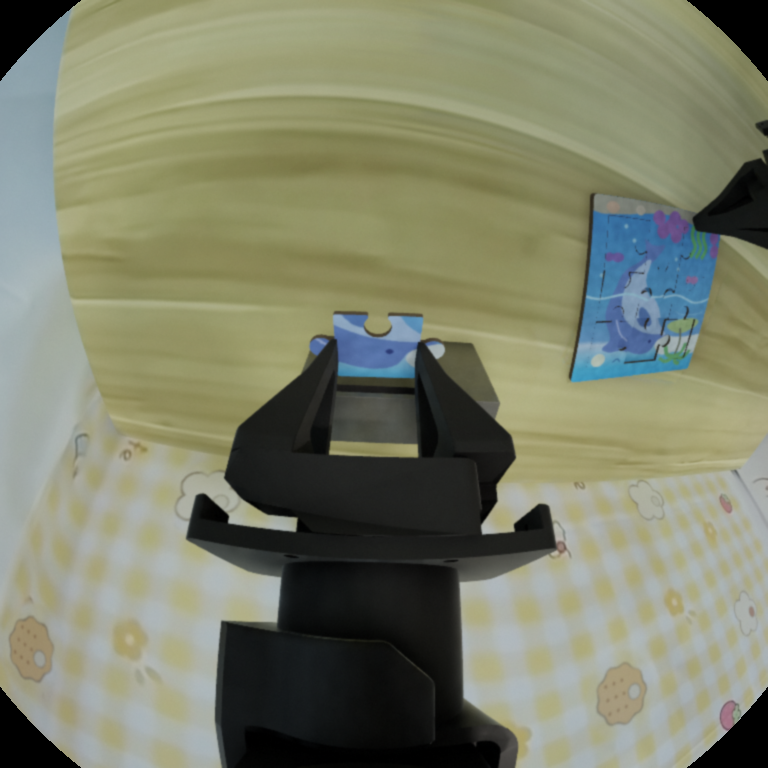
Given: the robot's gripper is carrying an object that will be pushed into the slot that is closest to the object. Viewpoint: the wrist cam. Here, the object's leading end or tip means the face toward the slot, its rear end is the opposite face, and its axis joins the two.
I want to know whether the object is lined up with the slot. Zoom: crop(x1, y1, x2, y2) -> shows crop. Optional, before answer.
crop(250, 240, 520, 510)
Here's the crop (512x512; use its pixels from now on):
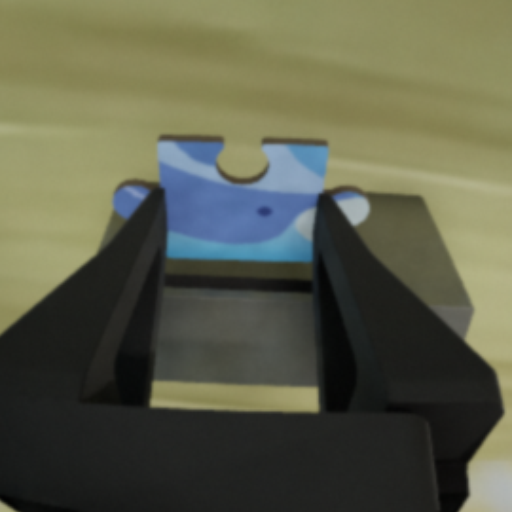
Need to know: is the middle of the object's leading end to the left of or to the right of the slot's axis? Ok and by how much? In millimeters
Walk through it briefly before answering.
Leading end at x=239, y=256, slot at x=250, y=284
Gap along the axis ≈ 7.8 mm
Pushed straight in, it lands at x=238, y=279
Its miss has a component of 12.8 px to the left
Scale that way ≈ 3.58 px/mm
Offset = 12.8 / 3.58 = 3.6 mm
So: 3.6 mm left
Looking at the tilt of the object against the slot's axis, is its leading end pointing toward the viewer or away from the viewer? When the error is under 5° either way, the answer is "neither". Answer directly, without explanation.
Away
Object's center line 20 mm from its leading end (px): x=241, y=202
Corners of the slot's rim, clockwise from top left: x=132, y=272, x=368, y=282, x=372, y=295, x=128, y=285
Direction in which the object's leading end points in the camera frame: [-0.04, 0.67, 0.75]
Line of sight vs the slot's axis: 55°
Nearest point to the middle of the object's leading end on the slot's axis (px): x=252, y=260
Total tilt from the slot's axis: 14°
